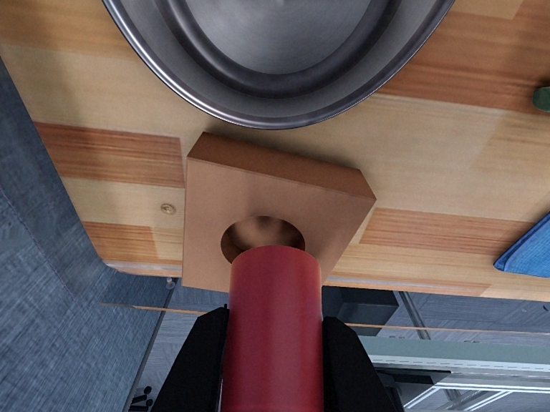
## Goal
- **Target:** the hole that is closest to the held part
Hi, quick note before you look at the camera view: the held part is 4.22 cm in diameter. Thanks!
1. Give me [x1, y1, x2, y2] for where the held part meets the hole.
[140, 132, 420, 412]
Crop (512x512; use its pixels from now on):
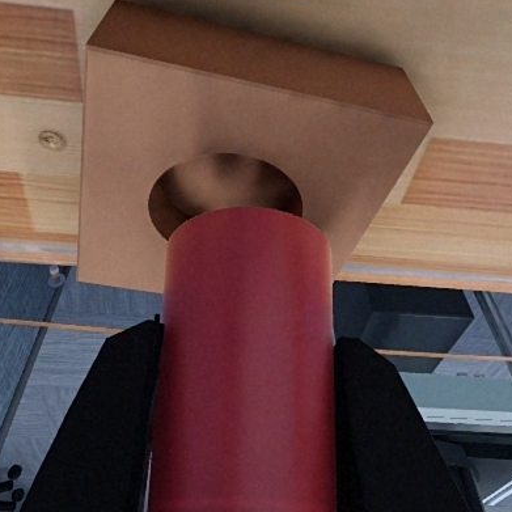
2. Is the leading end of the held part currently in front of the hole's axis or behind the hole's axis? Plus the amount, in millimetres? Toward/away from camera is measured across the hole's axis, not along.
behind, 2 mm
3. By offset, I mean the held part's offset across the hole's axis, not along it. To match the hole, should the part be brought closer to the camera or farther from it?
Closer
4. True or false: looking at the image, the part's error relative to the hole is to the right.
True
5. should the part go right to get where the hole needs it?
no
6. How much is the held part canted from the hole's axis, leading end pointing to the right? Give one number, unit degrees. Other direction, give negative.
1
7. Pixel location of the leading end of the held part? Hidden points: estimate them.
(248, 256)
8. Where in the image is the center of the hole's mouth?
(225, 212)
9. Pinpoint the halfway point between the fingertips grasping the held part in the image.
(245, 351)
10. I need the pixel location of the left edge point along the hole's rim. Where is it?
(148, 210)
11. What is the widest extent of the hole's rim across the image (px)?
155 px
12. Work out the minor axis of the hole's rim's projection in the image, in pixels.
107 px
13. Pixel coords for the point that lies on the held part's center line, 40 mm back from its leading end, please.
(243, 441)
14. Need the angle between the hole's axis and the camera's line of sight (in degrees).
47 degrees
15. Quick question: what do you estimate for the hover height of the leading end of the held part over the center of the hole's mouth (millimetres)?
13 mm
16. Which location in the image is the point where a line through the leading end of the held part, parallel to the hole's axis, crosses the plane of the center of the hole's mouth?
(248, 217)
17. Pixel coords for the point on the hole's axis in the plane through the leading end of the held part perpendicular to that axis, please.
(223, 251)
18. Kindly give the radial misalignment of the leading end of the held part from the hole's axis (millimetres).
7 mm
